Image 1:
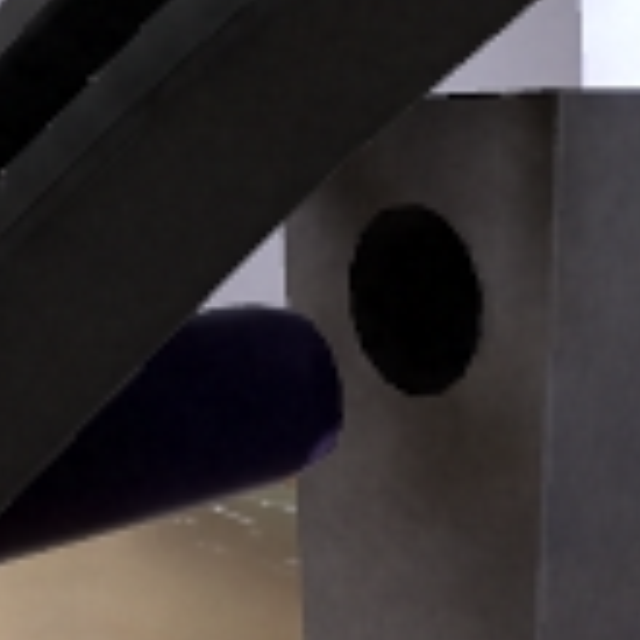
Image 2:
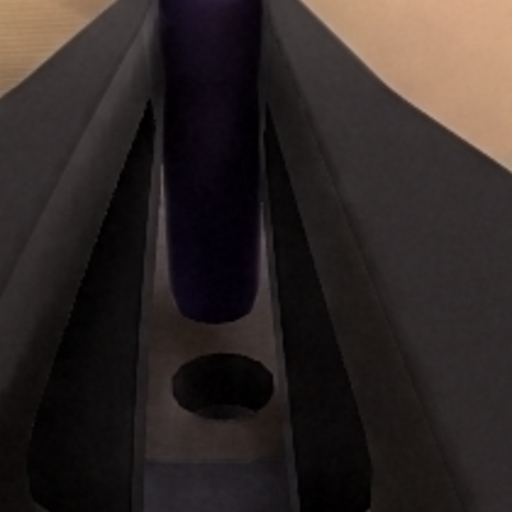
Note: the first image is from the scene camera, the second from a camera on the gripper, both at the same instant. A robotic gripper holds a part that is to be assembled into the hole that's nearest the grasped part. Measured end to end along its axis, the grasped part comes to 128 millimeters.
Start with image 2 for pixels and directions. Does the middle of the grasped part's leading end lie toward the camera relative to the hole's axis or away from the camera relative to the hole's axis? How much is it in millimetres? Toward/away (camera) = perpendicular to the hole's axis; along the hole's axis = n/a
4.5 mm away
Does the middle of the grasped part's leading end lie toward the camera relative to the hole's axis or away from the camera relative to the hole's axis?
Away
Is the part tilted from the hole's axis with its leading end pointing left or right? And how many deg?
0°
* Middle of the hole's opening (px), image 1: (410, 302)
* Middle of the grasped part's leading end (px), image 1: (305, 384)
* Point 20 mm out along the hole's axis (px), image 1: (196, 340)
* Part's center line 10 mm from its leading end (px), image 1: (188, 412)
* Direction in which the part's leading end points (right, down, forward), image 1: [0.74, -0.25, 0.62]
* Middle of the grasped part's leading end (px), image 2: (215, 306)
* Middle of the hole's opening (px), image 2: (222, 384)
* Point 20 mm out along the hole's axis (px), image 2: (218, 274)
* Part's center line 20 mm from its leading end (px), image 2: (212, 182)
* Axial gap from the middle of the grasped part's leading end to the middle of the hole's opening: 11.4 mm
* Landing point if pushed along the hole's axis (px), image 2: (217, 365)
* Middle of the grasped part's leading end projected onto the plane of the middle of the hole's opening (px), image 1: (416, 359)
